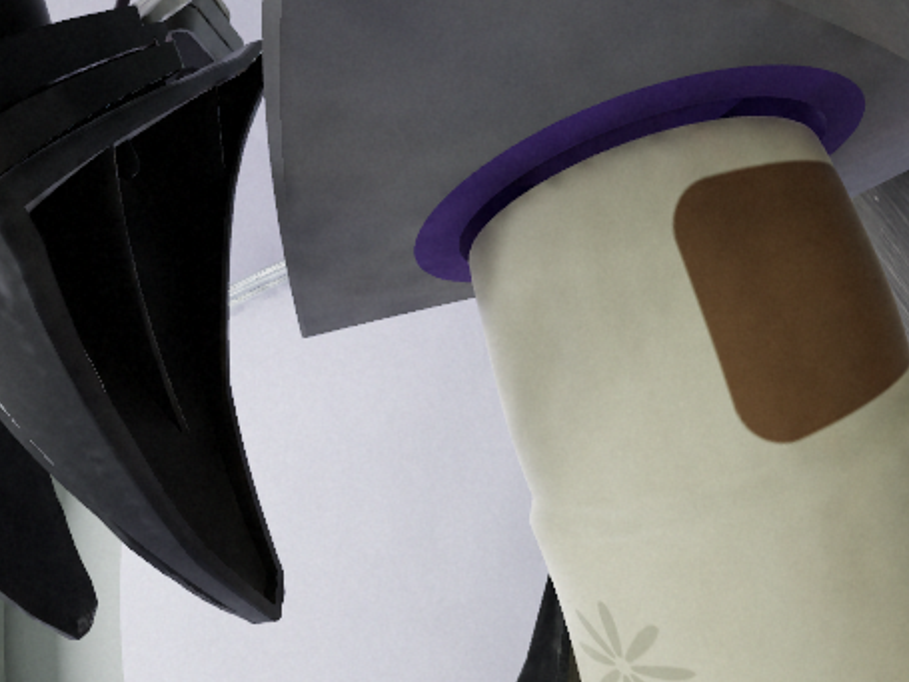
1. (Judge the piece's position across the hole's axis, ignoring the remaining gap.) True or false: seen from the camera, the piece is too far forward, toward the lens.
True

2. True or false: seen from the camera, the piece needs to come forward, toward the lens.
False
